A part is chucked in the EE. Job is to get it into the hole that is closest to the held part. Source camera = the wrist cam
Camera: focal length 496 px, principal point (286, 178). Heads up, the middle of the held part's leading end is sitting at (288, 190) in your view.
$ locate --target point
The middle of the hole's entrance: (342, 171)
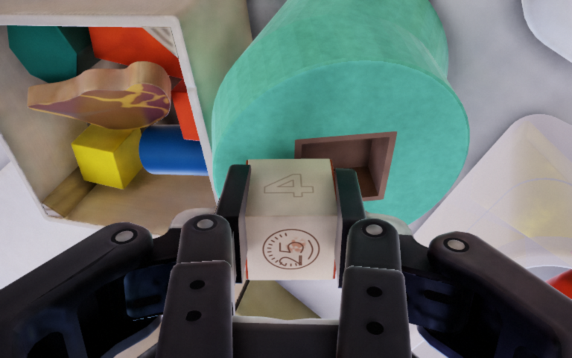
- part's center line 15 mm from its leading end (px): (289, 218)
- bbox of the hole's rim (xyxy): [299, 136, 389, 203]
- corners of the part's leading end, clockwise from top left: (245, 158), (331, 157), (328, 220), (249, 220)
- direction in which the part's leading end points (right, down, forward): [0.00, -0.60, 0.80]
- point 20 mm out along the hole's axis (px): (353, 210)
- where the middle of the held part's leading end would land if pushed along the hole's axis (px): (285, 173)
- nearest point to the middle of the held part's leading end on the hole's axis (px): (347, 188)
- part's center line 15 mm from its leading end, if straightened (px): (294, 222)
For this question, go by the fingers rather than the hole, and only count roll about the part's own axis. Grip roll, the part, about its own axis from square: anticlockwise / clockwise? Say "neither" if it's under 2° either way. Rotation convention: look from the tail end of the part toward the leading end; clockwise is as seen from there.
neither
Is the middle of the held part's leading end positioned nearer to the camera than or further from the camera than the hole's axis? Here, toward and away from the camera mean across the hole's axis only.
nearer
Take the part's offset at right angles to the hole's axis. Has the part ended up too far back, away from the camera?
No
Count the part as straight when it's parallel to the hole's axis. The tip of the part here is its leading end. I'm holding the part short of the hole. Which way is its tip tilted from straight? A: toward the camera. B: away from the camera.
B
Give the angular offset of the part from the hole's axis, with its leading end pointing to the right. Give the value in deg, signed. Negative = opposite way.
5
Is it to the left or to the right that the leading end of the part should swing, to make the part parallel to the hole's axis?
left
